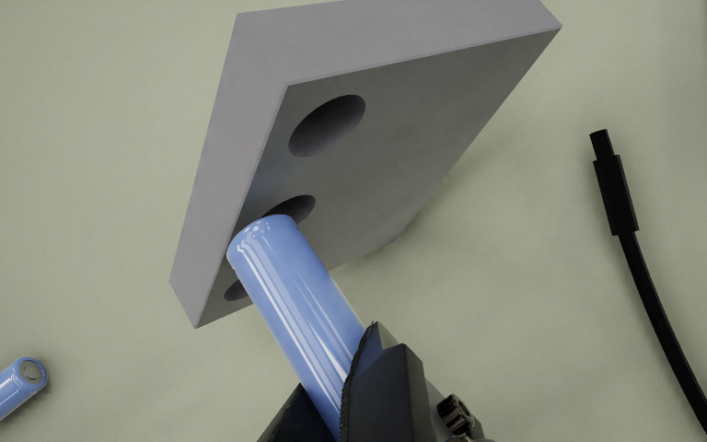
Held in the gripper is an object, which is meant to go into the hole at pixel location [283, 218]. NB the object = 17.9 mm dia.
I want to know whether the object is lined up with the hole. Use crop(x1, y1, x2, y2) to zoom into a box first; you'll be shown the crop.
crop(120, 130, 400, 410)
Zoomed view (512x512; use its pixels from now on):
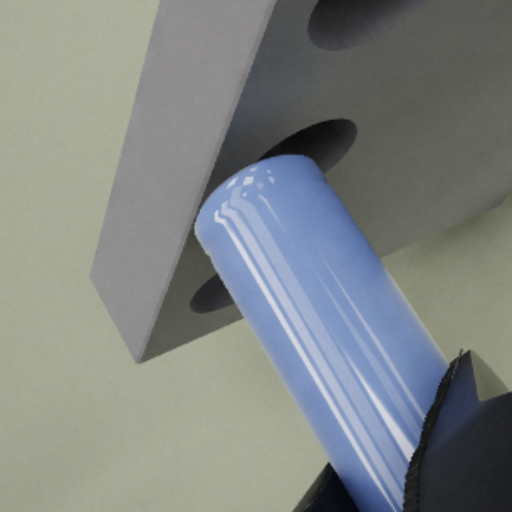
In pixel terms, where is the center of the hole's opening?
(298,162)
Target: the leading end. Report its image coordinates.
(253,195)
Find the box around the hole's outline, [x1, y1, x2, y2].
[238, 118, 357, 203]
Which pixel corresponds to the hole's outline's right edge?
(356,126)
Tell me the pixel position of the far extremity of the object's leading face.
(270,218)
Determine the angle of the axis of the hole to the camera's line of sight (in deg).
68
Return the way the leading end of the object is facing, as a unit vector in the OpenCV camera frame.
[-0.54, -0.76, 0.37]
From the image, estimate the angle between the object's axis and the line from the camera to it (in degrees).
64
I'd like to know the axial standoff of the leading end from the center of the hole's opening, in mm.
5.8
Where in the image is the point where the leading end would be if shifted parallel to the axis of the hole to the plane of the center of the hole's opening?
(232,160)
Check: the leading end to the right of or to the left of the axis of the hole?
Left
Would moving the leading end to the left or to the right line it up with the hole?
Right
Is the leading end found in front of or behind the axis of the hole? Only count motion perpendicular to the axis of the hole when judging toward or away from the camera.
In front
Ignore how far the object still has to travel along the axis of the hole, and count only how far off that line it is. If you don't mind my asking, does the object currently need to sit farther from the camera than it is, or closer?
farther
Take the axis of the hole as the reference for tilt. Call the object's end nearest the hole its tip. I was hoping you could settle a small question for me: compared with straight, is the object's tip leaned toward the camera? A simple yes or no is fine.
No
